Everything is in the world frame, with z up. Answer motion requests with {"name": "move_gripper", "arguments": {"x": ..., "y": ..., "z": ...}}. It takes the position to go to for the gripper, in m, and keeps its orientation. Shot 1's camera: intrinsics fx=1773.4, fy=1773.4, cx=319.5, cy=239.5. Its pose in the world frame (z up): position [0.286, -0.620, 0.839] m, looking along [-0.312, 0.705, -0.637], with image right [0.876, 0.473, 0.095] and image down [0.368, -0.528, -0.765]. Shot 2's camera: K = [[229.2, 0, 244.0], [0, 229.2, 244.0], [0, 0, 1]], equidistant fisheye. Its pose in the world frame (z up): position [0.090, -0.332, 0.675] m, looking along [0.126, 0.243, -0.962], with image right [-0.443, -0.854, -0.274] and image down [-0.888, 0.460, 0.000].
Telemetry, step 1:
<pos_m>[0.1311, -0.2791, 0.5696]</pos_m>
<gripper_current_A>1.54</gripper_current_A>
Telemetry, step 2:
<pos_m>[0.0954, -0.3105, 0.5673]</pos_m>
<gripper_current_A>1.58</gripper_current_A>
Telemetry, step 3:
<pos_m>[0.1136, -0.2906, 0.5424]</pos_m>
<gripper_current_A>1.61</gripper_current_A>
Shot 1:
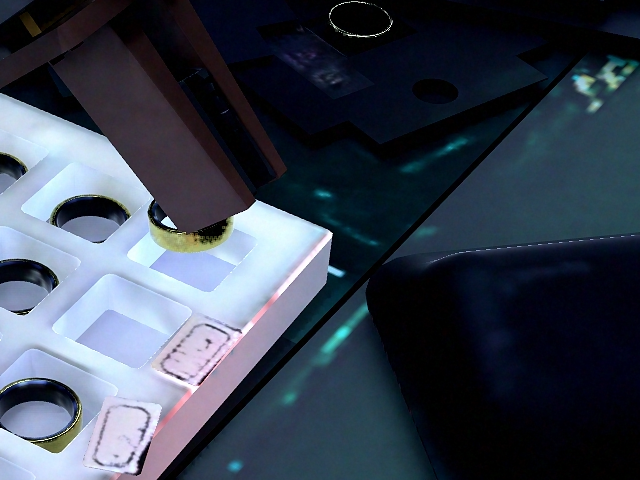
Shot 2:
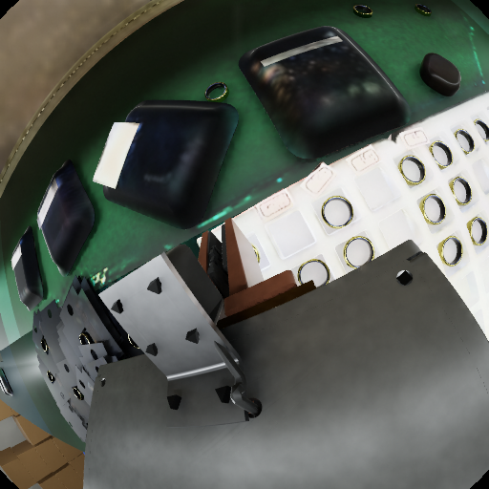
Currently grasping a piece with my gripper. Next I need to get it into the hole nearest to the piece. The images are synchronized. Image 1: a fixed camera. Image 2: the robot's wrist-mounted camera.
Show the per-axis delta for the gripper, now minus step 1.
[-0.0175, -0.0115, -0.0272]
